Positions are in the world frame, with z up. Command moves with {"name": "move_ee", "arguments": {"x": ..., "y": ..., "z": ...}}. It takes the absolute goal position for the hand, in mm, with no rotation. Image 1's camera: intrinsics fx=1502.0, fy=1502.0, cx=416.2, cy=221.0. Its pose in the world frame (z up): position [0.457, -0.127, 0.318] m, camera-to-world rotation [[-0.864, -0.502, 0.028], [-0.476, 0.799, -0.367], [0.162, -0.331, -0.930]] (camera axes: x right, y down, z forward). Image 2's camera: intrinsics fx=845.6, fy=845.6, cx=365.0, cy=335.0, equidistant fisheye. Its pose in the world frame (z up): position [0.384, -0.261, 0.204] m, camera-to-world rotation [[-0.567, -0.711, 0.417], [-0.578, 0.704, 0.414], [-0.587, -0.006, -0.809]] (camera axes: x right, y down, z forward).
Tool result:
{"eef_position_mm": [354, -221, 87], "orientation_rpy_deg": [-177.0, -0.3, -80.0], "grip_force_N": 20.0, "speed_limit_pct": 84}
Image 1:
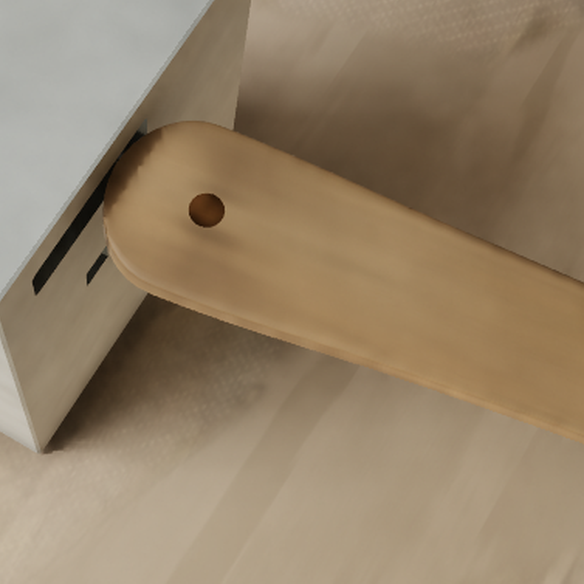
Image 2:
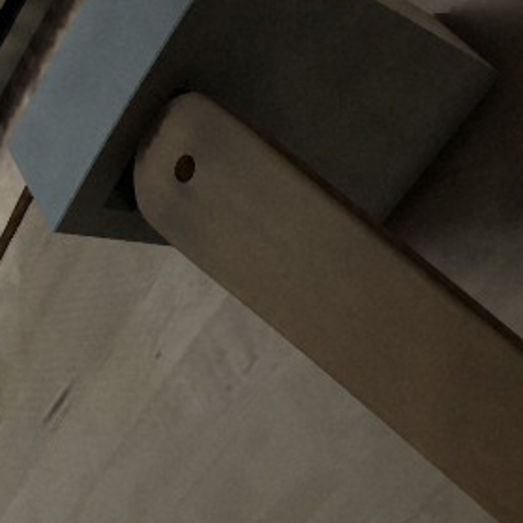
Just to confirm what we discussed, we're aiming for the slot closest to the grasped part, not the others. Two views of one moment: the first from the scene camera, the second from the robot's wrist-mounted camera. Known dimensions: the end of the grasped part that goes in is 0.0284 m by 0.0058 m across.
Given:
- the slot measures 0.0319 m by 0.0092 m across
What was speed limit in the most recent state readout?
84%
